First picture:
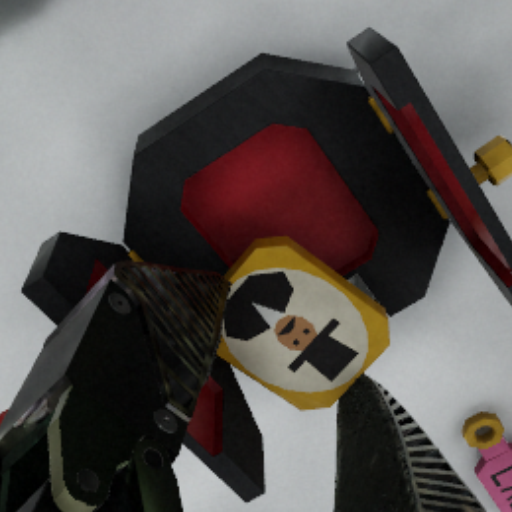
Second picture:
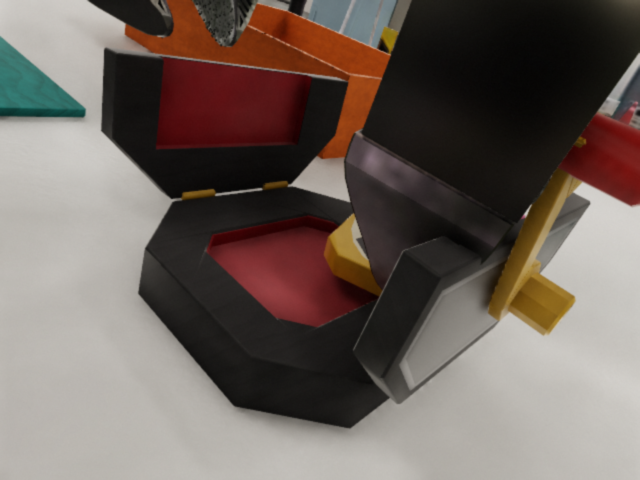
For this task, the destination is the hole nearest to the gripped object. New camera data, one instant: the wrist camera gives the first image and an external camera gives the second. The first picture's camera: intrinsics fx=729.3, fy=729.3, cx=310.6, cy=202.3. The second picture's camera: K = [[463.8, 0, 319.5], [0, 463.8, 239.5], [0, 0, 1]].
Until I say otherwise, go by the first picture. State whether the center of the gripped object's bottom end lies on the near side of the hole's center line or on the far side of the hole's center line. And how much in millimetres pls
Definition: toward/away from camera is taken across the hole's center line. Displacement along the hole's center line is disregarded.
29.4 mm to the far side
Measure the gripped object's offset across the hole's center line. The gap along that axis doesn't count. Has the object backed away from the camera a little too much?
Yes
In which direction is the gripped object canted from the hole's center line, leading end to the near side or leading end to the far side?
Far side
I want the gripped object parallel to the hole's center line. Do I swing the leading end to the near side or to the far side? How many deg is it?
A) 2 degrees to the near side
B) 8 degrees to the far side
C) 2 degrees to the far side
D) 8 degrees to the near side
D
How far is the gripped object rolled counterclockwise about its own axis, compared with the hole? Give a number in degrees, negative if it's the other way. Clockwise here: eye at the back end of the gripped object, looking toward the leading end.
17
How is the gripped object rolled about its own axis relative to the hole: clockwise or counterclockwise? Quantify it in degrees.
17 degrees counterclockwise
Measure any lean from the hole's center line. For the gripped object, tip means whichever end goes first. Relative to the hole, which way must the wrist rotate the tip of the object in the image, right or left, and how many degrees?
Left, 2 degrees
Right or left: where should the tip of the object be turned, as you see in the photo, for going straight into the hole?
left
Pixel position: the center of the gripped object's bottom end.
(293, 319)
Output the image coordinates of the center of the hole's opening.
(282, 222)
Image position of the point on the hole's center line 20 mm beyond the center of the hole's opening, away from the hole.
(289, 261)
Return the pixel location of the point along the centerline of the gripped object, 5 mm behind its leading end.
(294, 328)
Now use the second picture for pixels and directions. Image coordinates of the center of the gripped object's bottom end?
(406, 255)
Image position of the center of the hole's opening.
(311, 259)
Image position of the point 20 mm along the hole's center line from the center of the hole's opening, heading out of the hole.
(334, 195)
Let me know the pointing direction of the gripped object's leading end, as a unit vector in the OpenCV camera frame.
[-0.19, 0.82, 0.55]
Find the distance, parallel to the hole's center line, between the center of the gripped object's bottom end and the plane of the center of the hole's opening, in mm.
4.3 mm
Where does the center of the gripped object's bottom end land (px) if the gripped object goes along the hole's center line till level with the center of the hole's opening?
(401, 266)
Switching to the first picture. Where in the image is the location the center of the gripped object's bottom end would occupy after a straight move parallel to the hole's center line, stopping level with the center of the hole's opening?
(292, 310)
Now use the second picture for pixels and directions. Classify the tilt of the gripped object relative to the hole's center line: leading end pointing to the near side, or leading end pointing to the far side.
Far side
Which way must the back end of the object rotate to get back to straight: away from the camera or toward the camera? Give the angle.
Away from the camera, 6°
